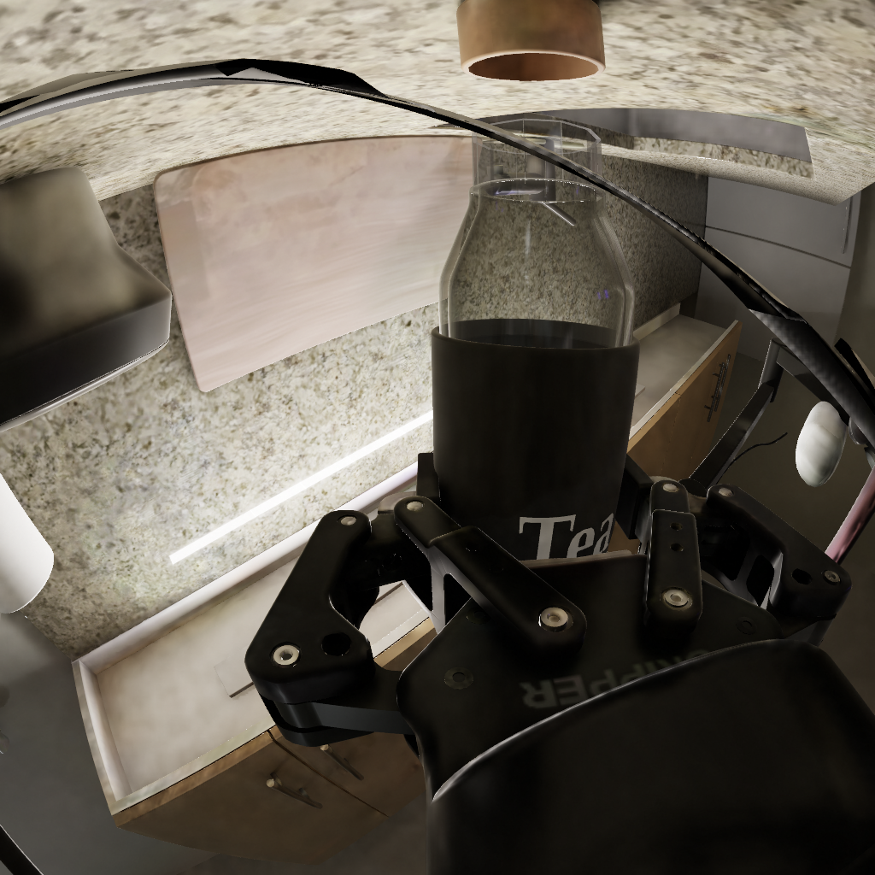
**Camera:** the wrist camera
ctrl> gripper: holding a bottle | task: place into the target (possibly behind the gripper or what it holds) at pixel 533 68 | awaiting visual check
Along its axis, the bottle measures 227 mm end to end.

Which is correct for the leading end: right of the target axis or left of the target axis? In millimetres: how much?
0.7 mm left
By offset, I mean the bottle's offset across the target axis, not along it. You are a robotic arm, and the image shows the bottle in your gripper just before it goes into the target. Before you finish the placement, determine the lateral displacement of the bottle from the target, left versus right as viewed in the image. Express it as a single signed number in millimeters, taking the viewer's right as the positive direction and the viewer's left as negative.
-0.7 mm
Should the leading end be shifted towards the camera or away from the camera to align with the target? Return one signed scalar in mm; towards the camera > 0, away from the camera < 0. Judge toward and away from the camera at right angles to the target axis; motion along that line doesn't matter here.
-7.5
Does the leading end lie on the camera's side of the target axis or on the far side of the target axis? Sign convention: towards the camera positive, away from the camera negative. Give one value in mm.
+7.5
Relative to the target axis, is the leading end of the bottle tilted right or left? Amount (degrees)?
1 degree right
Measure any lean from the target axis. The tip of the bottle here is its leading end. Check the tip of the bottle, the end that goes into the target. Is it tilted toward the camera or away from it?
Away from it
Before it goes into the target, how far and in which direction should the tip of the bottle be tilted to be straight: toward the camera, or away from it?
13° toward the camera
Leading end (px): [535, 139]
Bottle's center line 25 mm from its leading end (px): [537, 213]
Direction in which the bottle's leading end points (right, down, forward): [-0.02, -0.93, -0.38]
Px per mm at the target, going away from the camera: 0.7
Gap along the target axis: 26.1 mm
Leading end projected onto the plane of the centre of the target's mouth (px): [530, 63]
